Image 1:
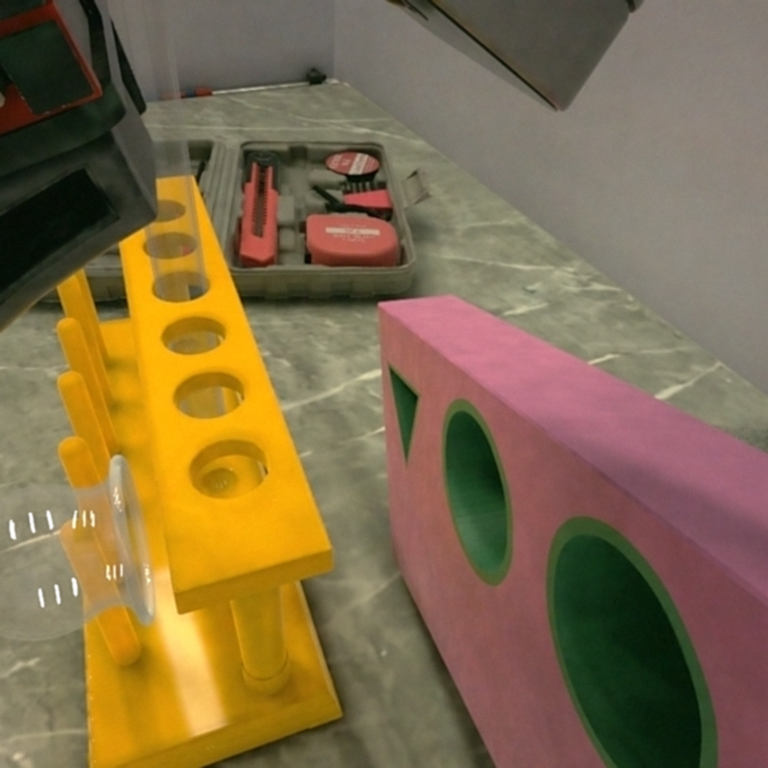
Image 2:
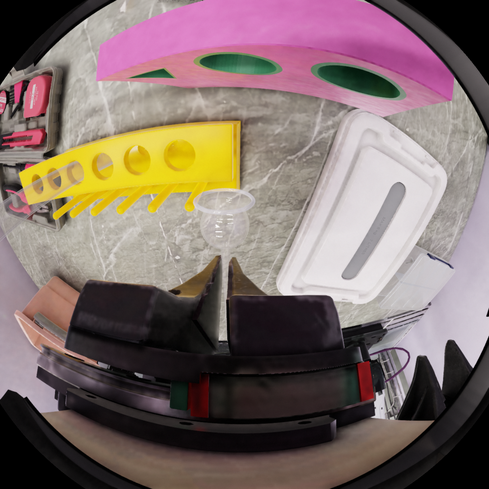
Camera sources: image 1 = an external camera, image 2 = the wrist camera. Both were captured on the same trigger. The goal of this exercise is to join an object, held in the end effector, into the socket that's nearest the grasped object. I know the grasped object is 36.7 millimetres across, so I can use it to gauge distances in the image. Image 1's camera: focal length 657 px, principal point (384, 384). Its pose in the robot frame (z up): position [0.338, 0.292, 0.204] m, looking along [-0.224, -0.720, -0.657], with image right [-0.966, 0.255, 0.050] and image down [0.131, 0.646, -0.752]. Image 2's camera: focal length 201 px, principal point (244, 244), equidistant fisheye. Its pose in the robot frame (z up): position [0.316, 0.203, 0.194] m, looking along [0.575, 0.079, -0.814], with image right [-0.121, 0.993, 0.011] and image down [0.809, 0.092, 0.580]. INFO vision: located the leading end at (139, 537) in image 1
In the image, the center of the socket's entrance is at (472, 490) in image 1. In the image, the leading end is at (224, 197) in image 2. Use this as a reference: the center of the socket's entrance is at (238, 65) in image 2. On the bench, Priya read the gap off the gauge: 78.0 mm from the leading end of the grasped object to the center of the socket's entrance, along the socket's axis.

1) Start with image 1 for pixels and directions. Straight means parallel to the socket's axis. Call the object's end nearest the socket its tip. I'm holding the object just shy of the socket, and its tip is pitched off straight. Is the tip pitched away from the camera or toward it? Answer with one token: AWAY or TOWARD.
AWAY

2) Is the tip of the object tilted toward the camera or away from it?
away

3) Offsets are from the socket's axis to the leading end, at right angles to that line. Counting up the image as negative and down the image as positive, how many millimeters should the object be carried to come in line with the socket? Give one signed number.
+3 mm

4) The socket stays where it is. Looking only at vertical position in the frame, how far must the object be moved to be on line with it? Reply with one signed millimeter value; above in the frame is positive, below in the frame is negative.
-3 mm

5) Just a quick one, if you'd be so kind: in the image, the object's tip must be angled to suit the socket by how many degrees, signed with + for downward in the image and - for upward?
+4°

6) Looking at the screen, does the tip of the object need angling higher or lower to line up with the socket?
Lower

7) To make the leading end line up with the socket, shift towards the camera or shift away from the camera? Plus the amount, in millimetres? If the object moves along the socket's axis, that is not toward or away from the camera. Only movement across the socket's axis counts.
away, 5 mm
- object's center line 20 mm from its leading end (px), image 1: (37, 561)
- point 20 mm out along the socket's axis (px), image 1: (395, 504)
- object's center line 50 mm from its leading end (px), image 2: (225, 262)
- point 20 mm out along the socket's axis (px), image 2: (233, 98)
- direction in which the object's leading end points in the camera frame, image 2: [0.03, -0.81, -0.58]
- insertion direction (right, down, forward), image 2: [0.12, -0.81, -0.58]
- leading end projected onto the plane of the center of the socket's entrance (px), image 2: (239, 62)
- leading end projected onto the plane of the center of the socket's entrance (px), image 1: (477, 477)
